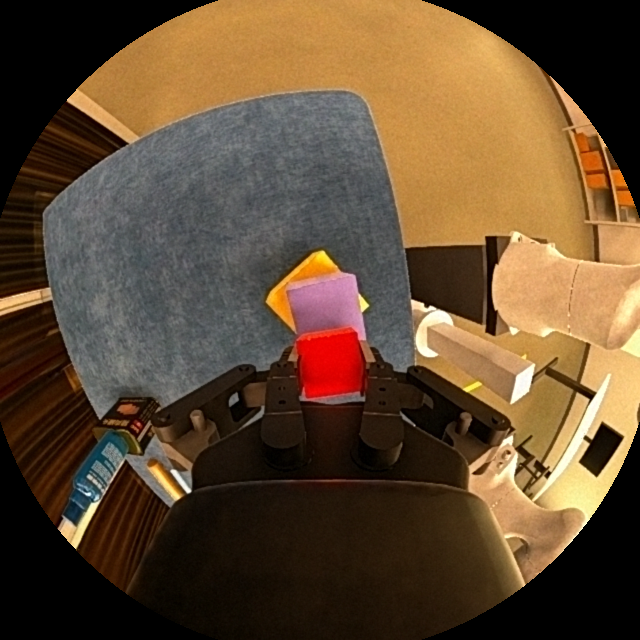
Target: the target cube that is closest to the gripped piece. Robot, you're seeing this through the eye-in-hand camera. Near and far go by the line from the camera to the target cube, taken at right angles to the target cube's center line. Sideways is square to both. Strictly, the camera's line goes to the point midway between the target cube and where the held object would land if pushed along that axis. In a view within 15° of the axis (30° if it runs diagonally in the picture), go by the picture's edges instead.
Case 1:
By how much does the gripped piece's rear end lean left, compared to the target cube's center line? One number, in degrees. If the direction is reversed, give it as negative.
4
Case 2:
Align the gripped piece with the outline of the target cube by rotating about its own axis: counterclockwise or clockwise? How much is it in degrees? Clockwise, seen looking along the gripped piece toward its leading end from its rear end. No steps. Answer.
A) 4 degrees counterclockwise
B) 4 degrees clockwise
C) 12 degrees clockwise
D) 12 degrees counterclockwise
A
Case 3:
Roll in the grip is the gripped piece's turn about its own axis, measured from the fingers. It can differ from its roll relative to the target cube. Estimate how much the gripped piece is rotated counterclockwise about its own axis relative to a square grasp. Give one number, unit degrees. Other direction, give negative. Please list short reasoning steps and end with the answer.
Across its leading end, its midline runs from (306, 358) to (355, 350)
Square in the fingers, that would run from (306, 354) to (355, 354)
So it's rolled about 9° counterclockwise
Answer: 9
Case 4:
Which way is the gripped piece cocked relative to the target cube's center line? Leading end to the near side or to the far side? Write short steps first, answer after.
Leading end at (331, 354)
30 mm back along its center line: (331, 365)
If it were straight, that would be at (341, 374)
The difference has a component of 12.0 px to the near side
At about 1.49 px/mm, that's 12.0 / 1.49 = 8.1 mm
Its rear end leans asin(8.1 / 30) = 16° that way, so its leading end points to the far side
Answer: Far side
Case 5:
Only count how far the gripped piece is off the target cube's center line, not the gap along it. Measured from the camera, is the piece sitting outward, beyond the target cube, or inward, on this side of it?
Outward
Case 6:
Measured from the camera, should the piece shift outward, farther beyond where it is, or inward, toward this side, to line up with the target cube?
Inward
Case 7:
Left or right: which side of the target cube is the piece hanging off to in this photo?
left
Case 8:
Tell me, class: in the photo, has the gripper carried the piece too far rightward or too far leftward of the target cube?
It has carried it too far leftward.
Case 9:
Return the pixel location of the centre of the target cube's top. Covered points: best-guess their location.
(328, 316)
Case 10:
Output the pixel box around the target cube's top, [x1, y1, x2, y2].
[285, 274, 366, 356]
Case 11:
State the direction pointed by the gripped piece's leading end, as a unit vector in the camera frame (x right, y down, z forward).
[0.05, -0.05, 1.00]
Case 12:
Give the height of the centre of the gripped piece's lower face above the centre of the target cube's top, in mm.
9.9
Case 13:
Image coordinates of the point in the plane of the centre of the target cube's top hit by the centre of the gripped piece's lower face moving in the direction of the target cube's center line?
(328, 349)
